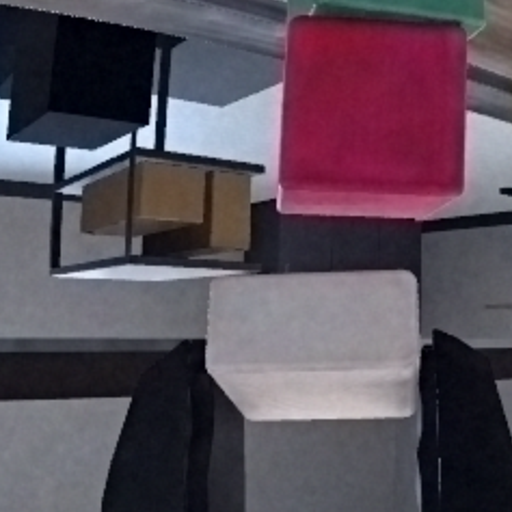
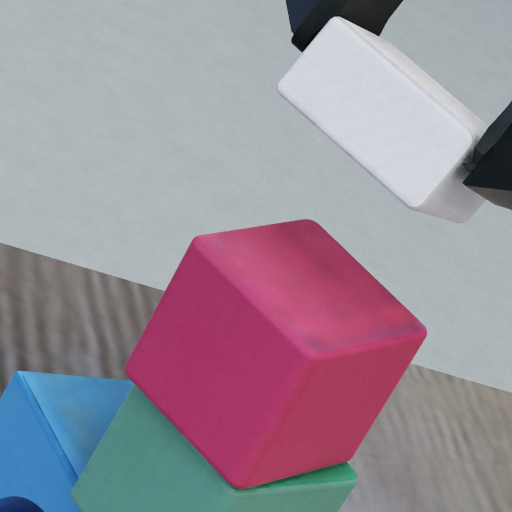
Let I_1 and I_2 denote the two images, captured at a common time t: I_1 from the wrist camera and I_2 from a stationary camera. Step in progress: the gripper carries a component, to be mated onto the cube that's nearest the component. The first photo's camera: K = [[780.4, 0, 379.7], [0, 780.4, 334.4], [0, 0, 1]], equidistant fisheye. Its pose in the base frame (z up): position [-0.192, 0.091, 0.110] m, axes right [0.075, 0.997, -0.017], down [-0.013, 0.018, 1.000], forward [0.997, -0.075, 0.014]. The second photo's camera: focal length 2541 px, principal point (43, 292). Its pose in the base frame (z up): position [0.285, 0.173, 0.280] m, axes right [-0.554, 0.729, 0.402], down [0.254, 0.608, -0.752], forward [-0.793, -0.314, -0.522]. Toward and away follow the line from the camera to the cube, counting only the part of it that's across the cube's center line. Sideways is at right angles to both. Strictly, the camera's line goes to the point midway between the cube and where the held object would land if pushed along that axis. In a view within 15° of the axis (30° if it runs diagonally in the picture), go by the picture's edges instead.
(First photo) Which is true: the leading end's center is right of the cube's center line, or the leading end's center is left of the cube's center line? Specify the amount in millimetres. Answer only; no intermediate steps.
6.6 mm left
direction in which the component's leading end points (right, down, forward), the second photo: [-0.61, 0.76, 0.23]
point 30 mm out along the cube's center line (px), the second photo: (406, 132)
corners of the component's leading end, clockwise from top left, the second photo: (270, 88), (326, 109), (462, 228), (414, 215)
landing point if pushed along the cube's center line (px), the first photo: (323, 197)
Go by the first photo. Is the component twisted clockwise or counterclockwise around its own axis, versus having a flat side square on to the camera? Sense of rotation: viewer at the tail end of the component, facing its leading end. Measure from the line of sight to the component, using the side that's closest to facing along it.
counterclockwise
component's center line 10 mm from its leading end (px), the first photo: (320, 366)
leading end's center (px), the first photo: (321, 307)
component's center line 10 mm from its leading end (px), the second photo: (409, 111)
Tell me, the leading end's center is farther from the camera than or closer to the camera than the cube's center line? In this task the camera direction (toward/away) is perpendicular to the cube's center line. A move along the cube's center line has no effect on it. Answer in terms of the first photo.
closer
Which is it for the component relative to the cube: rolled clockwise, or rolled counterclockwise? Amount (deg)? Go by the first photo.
10 deg counterclockwise
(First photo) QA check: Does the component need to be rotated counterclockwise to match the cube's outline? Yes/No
No
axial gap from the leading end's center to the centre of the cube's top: 18.0 mm
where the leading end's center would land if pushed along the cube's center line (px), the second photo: (316, 247)
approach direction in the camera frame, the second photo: [-0.40, 0.75, 0.52]
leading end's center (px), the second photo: (368, 160)
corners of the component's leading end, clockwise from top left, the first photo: (209, 273), (416, 266), (414, 335), (246, 340)
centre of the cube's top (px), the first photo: (362, 206)
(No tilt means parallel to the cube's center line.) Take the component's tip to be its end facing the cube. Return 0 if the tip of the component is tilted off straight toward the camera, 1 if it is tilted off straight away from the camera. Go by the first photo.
1
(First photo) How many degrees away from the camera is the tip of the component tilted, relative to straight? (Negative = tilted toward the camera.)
21°
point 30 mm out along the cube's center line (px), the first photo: (359, 378)
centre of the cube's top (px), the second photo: (315, 281)
